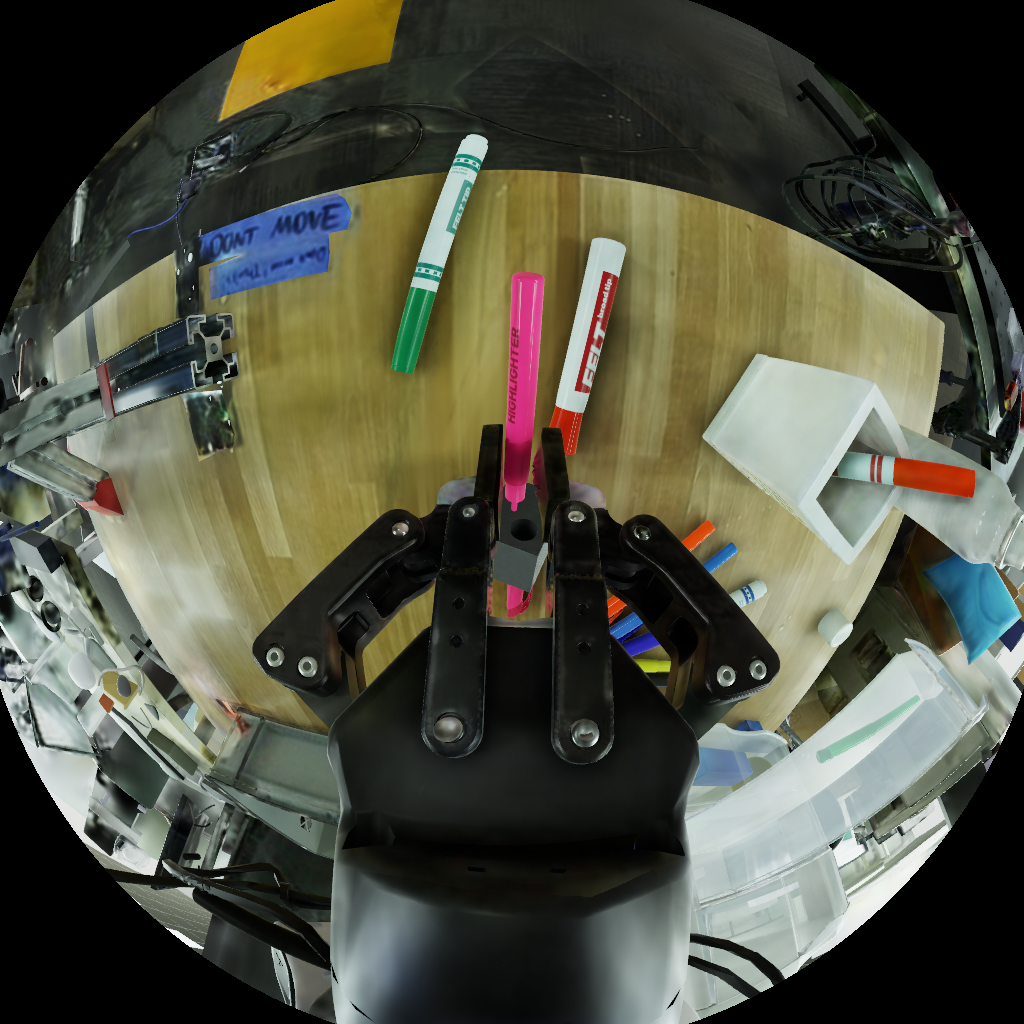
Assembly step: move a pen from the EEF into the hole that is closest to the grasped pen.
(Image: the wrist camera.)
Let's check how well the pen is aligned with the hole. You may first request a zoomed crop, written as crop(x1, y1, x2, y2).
crop(460, 400, 610, 550)
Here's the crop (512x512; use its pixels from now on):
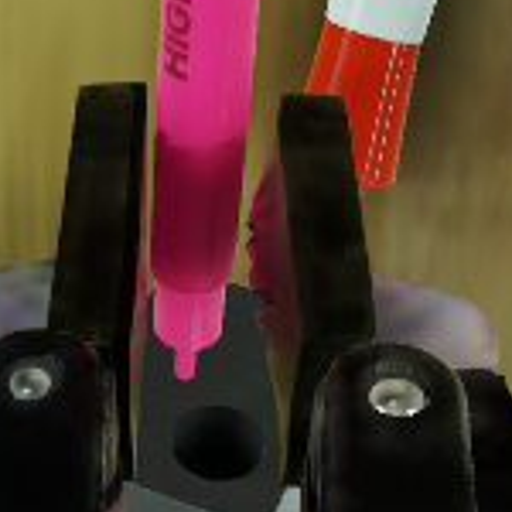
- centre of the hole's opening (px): (217,442)
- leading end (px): (184,376)
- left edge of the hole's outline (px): (170,436)
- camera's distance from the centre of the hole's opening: 16.8 cm
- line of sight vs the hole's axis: 38°
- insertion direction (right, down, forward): [-0.06, 0.64, 0.76]
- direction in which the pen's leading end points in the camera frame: [-0.04, 0.64, 0.77]
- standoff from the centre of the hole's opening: 10.5 mm
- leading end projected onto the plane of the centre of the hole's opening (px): (179,427)

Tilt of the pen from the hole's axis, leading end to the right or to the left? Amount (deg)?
1° right

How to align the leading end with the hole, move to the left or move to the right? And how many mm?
5.3 mm right

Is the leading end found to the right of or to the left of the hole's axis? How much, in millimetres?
5.3 mm left

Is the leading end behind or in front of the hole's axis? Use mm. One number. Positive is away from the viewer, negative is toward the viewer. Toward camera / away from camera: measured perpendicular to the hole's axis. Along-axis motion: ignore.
1.6
